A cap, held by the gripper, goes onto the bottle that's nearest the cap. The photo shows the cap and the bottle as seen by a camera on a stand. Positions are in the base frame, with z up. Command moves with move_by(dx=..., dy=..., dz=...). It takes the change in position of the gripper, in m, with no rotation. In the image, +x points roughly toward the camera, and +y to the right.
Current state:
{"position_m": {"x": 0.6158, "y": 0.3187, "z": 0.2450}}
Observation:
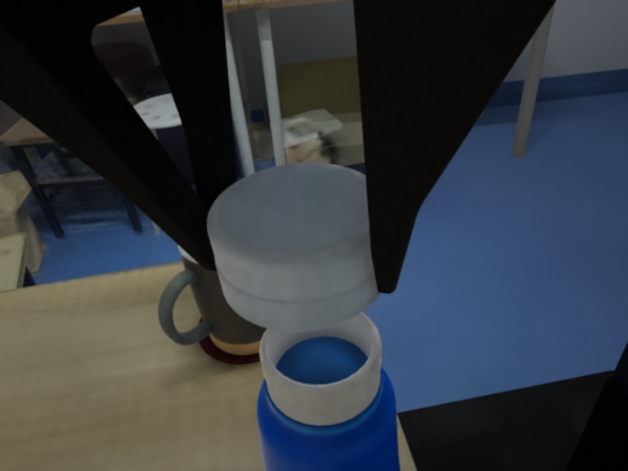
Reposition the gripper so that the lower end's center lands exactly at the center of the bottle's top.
move_by(dx=-0.0026, dy=0.0018, dz=-0.0286)
